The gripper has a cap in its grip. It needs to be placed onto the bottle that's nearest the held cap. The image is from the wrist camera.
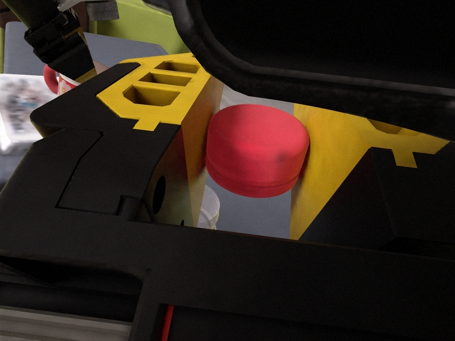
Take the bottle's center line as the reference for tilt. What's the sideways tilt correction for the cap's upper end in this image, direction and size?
Right, 10.6°

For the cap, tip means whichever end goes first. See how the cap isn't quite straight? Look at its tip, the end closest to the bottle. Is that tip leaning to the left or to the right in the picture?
Right

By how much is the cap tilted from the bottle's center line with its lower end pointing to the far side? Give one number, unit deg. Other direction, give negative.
4.3

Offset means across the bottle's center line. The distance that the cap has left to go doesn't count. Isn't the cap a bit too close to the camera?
Yes

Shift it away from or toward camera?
Away

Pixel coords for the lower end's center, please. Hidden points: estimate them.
(251, 166)

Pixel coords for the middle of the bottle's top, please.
(187, 204)

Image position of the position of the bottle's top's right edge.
(219, 215)

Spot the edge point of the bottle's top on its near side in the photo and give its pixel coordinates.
(176, 228)

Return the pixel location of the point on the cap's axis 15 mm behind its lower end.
(258, 128)

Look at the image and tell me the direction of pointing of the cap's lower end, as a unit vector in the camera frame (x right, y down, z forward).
[-0.09, 0.79, 0.61]

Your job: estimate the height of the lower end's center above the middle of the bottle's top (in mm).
30.9 mm

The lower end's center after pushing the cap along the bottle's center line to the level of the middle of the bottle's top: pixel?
(226, 227)

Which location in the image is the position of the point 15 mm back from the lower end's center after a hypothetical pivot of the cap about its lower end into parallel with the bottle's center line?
(267, 129)
